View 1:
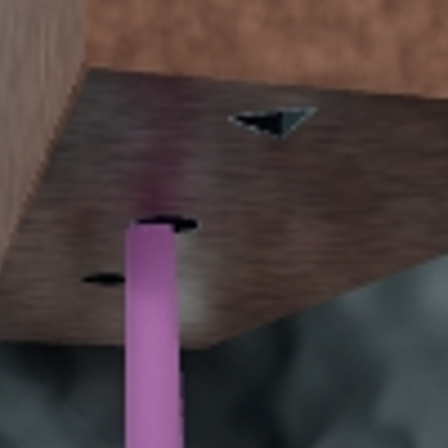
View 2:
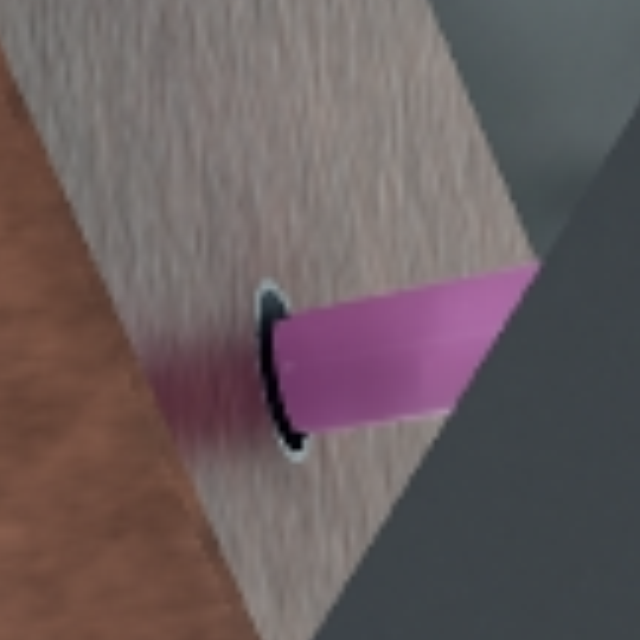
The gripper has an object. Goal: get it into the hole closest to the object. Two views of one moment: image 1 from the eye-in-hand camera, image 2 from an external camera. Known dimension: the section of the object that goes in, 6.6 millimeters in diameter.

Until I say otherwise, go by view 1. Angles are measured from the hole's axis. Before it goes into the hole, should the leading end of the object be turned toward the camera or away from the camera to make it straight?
away
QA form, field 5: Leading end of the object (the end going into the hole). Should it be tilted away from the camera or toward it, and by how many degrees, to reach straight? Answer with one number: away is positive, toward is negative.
4°
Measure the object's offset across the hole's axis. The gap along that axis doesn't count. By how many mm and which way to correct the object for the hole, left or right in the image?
1.7 mm right
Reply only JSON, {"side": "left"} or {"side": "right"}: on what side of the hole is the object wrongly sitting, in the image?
{"side": "left"}
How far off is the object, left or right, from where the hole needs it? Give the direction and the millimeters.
1.7 mm left
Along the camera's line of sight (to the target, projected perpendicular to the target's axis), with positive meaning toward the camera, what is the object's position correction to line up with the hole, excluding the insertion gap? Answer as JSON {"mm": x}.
{"mm": -2.2}
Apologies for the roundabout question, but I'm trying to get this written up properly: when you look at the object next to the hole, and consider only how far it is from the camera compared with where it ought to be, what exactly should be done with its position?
Move it farther from the camera
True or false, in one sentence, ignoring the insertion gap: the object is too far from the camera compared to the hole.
False, it is not too far from the camera.
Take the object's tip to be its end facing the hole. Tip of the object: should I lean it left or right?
Right.
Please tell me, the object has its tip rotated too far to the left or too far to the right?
Too far to the left.
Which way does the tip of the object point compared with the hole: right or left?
Left
